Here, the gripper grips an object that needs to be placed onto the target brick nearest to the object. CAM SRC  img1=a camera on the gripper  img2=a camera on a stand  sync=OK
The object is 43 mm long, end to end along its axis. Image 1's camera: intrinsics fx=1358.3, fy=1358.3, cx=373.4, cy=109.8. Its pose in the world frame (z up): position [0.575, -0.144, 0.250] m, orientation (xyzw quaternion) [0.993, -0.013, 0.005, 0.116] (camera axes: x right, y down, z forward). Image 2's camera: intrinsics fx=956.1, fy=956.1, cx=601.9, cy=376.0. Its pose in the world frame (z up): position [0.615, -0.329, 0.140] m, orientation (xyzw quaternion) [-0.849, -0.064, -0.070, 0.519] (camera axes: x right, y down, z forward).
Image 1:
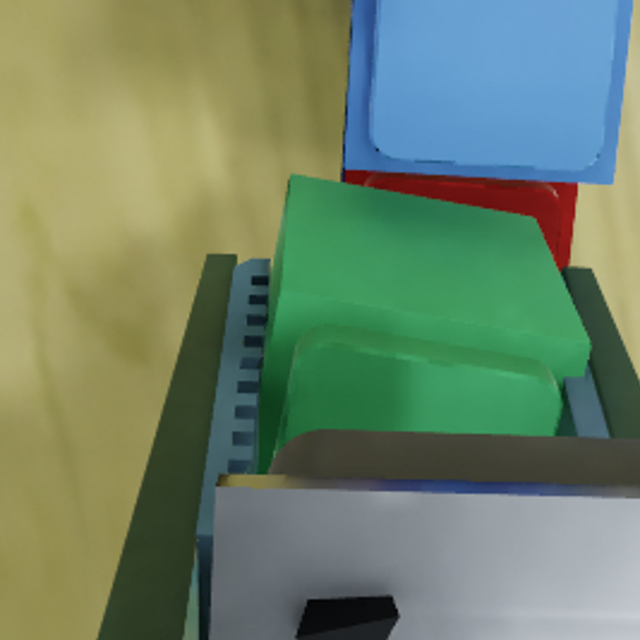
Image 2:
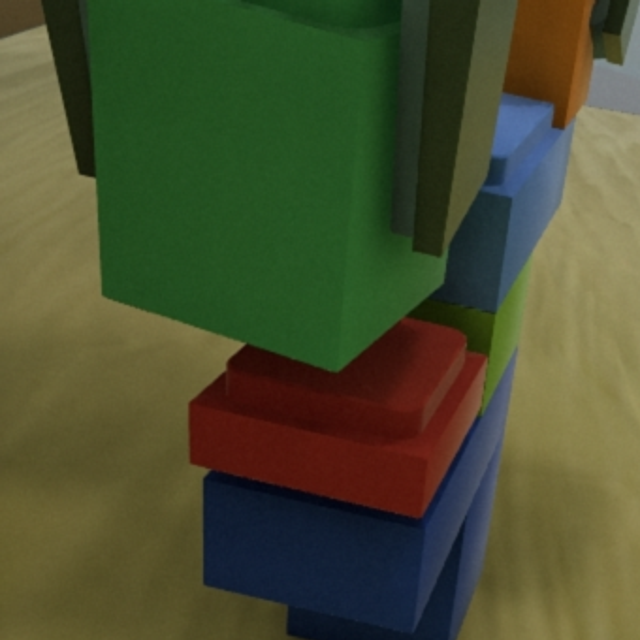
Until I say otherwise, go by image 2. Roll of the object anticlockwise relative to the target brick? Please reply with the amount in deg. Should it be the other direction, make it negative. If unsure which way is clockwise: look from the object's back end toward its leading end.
-7
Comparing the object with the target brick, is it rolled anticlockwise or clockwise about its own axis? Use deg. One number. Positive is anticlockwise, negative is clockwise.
-7
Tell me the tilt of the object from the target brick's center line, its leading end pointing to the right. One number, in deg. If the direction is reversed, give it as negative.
-1
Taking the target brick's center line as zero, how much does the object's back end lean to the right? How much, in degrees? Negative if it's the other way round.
1
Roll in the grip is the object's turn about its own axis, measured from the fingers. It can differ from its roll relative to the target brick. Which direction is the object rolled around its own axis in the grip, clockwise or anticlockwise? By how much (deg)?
clockwise, 9 deg
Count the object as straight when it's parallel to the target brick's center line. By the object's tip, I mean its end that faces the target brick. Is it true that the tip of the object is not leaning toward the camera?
Yes
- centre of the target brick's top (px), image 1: (456, 279)
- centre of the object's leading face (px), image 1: (389, 309)
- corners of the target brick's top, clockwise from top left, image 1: (363, 175), (566, 189), (545, 378), (349, 365)
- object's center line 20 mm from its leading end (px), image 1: (396, 378)
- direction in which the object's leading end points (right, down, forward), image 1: [-0.03, -0.26, 0.97]
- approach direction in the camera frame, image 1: [-0.01, -0.23, 0.97]
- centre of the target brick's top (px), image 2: (355, 347)
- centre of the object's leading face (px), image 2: (288, 289)
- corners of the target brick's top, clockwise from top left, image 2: (215, 366), (302, 291), (473, 330), (419, 414)
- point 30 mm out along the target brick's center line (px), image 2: (371, 136)
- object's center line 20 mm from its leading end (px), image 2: (295, 146)
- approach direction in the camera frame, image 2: [-0.18, 0.87, 0.45]
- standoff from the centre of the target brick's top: 0.0074 m
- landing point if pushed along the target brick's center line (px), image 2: (286, 338)
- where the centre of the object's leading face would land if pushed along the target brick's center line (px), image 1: (387, 289)
